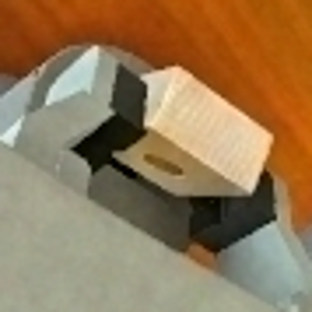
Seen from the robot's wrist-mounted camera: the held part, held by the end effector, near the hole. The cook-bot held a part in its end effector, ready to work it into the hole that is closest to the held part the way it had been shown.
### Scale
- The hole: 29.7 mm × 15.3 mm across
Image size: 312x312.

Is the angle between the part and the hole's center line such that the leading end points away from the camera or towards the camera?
away

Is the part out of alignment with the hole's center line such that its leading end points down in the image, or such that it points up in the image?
up

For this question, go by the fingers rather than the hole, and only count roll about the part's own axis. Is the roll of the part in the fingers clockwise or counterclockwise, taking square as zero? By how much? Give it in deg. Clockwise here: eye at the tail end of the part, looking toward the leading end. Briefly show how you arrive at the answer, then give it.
Across its leading end, its midline runs from [128, 167] to [153, 115]
Square in the fingers, that would run from [128, 167] to [153, 116]
So it's rolled about 1° counterclockwise
So: 1 deg counterclockwise

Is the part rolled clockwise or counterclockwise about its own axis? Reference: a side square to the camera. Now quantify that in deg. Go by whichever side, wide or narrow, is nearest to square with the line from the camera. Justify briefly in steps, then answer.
Across its leading end, its midline runs from [128, 167] to [153, 115]
Square to the camera, that would run from [144, 171] to [137, 111]
So it's rolled about 36° clockwise
So: 36 deg clockwise

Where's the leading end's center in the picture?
[141, 141]

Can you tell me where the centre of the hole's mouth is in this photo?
[129, 149]

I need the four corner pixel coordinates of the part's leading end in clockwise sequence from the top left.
[107, 83], [196, 145], [174, 195], [80, 135]

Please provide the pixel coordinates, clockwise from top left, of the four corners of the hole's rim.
[91, 93], [178, 155], [167, 202], [74, 141]

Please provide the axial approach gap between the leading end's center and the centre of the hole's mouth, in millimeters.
6.9

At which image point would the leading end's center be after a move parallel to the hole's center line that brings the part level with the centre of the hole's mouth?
[123, 150]
